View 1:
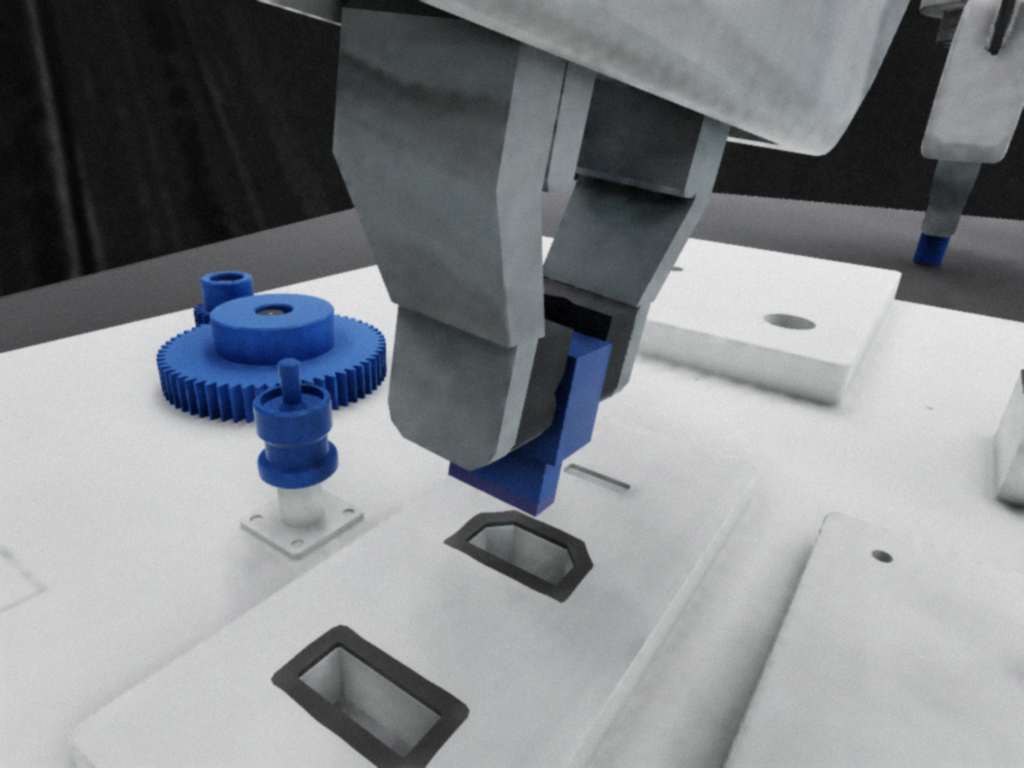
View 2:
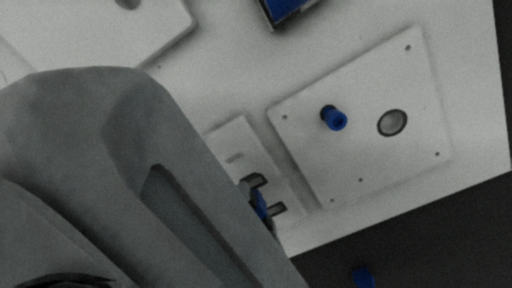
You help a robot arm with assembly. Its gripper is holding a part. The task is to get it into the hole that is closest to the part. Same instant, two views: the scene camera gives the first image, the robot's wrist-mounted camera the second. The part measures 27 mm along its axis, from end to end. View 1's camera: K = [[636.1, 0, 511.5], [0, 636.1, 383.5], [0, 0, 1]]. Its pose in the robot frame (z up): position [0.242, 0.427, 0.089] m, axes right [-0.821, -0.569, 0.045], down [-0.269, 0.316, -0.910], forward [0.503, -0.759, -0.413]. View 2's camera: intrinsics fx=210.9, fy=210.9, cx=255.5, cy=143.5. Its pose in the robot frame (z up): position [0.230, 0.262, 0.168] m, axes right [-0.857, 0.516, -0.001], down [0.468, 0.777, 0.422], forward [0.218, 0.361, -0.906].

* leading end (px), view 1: (503, 486)
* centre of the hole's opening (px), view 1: (524, 547)
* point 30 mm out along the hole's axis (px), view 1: (535, 389)
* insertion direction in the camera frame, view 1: [-0.05, 0.91, 0.41]
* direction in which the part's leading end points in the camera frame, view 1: [-0.16, 0.92, 0.35]
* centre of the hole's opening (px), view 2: (251, 182)
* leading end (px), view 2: (250, 196)
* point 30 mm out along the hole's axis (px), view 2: (251, 206)
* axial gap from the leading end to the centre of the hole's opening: 13.0 mm
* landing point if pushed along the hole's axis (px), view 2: (251, 186)
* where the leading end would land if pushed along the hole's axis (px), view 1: (500, 550)

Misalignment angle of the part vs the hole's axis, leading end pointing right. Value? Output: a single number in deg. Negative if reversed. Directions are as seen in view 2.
1

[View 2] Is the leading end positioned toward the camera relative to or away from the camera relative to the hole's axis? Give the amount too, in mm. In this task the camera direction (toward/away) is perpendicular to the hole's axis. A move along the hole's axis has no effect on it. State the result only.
away, 4.3 mm

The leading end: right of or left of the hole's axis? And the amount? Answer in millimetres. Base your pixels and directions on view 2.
left, 0.5 mm

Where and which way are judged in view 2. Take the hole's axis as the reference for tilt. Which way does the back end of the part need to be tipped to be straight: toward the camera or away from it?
The back end needs to be tipped away from the camera.

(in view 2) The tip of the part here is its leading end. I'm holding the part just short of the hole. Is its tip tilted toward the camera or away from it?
Away from the camera.

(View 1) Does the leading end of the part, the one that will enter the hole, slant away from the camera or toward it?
toward

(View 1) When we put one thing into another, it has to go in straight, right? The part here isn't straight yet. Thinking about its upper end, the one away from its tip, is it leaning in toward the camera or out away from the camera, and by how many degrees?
Out away from the camera, 4 degrees.
